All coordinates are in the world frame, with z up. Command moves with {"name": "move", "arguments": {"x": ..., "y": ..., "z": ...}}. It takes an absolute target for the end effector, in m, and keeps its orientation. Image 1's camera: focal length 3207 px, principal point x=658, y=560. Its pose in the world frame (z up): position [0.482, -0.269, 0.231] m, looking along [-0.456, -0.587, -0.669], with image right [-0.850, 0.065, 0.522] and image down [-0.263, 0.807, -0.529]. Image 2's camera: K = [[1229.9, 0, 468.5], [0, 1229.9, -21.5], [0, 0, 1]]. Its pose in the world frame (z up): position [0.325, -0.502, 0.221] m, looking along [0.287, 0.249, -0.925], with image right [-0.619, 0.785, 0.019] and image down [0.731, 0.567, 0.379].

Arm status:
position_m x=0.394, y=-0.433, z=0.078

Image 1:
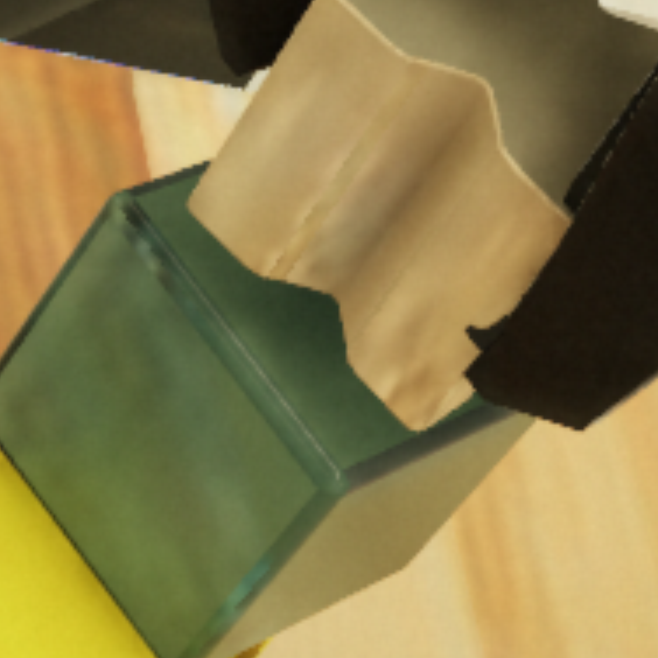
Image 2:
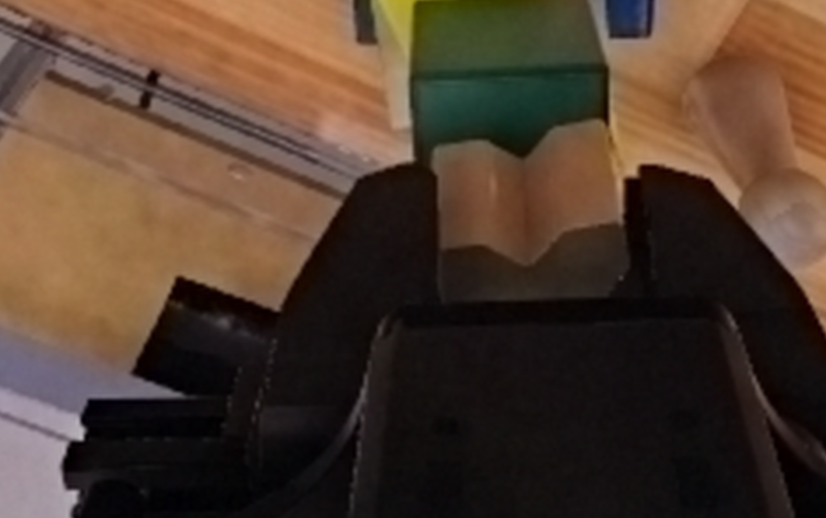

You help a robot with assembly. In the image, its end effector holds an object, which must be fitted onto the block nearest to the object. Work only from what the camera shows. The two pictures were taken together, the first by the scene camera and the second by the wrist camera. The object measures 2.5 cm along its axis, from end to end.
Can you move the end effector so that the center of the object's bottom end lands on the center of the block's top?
{"name": "move", "arguments": {"x": 0.393, "y": -0.437, "z": 0.070}}
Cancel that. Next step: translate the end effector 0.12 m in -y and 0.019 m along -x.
{"name": "move", "arguments": {"x": 0.375, "y": -0.553, "z": 0.078}}
